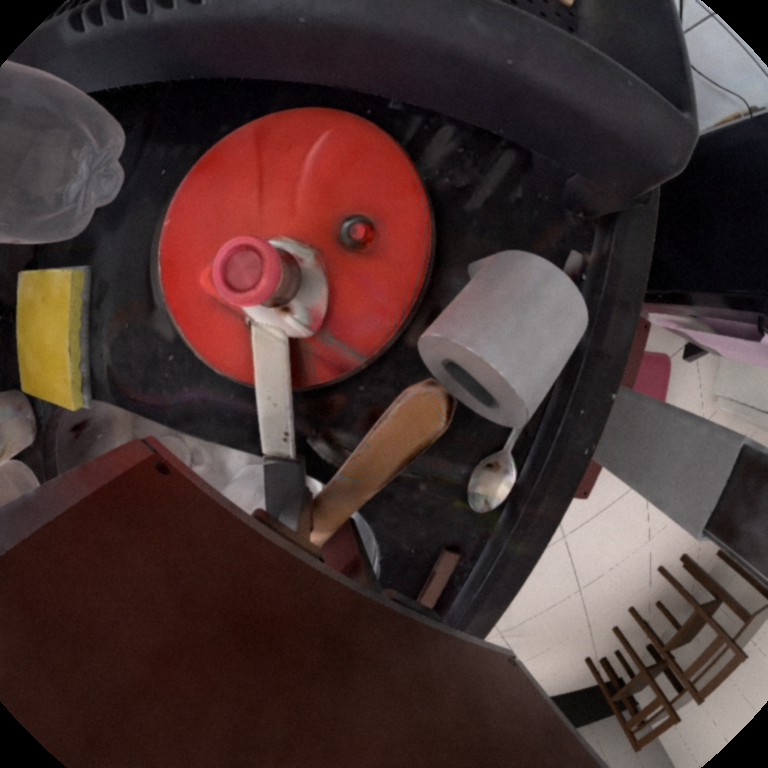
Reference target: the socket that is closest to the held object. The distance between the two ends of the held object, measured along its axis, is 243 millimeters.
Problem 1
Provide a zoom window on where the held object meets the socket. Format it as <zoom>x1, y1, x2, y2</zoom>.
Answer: <zoom>270, 290, 520, 540</zoom>
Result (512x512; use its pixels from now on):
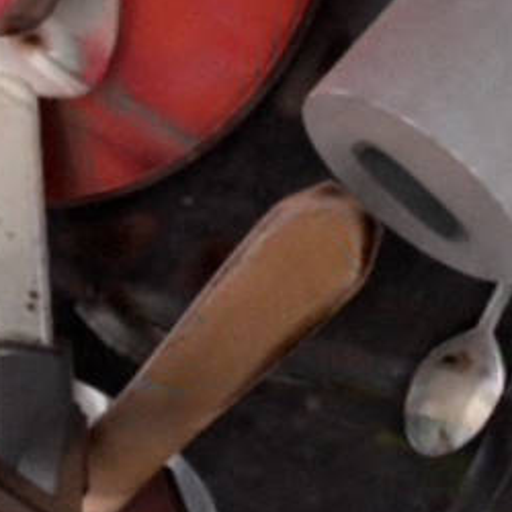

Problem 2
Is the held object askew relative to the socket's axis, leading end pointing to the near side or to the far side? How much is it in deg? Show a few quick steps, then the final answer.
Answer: If it were straight, the held object would be seen about 73° from end-on
It's seen about 88° from end-on
Its rear end leans 88 - 73 = 15° to the far side, so its leading end points to the near side
Final answer: 15 degrees to the near side

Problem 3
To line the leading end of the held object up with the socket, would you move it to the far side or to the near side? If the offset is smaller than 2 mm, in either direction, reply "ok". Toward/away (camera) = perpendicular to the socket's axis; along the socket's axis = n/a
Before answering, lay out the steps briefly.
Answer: Leading end at (358, 201), socket at (409, 193)
Gap along the axis ≈ 5.6 mm
Pushed straight in, it lands at (373, 183)
Its miss has a component of 15.6 px to the far side
Scale that way ≈ 1.45 px/mm
Offset = 15.6 / 1.45 = 10.8 mm
Final answer: Near side

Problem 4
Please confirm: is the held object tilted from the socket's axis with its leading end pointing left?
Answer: No
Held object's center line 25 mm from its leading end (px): (285, 280)
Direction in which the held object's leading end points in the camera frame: [0.67, -0.74, -0.07]
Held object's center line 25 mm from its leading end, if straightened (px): (289, 283)
